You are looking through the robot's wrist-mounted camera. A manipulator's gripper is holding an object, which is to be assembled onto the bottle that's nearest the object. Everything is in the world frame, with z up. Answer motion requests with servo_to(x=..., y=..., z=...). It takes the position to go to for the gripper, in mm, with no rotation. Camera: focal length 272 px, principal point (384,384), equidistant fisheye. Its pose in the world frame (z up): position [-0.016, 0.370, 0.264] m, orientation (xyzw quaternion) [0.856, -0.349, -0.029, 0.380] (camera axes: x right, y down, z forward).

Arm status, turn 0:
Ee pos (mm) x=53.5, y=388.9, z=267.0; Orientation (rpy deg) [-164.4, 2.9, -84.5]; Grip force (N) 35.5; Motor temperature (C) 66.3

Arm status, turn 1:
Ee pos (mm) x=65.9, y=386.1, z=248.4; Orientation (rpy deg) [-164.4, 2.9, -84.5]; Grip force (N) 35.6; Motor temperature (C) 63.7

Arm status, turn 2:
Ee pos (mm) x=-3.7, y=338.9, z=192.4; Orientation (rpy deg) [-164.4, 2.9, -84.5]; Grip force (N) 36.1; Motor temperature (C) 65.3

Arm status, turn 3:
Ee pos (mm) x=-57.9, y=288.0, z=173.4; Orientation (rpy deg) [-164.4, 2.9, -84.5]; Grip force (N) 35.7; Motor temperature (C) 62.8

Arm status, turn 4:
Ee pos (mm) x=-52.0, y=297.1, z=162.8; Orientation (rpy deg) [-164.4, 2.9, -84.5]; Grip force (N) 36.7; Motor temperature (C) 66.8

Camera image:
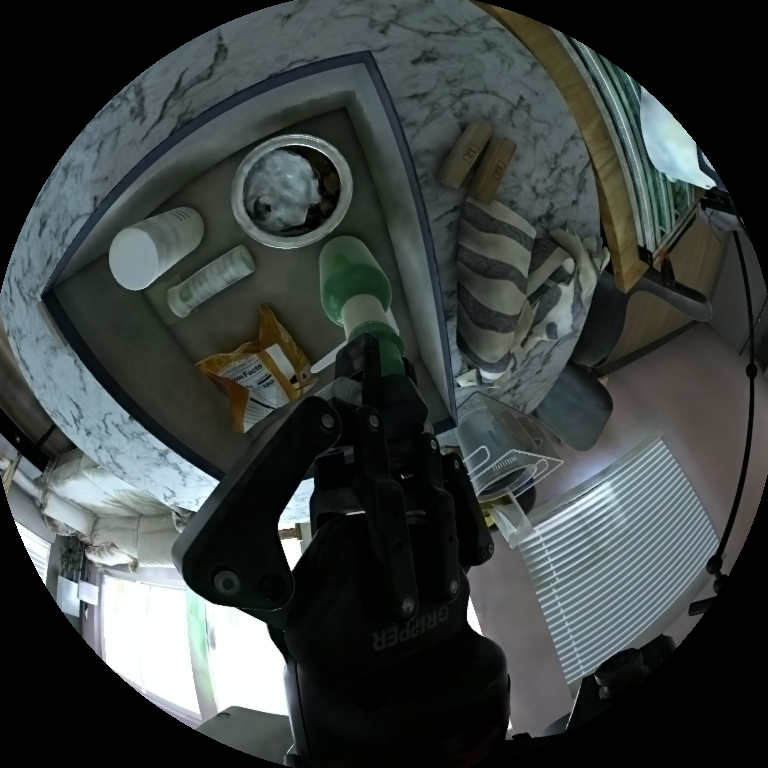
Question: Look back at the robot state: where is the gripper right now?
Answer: x=-52.0, y=297.1, z=162.8
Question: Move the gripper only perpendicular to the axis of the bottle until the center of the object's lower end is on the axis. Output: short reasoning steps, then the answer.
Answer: Now at x=-52.0, y=297.1, z=162.8
Move by x=0.9, y=2.1, z=0.0
x: -52.0 + 0.9 = -51.1
y: 297.1 + 2.1 = 299.2
z: 162.8 + 0.0 = 162.8
Answer: servo_to(x=-51.1, y=299.2, z=162.8)
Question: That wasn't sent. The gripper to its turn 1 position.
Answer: servo_to(x=65.9, y=386.1, z=248.4)
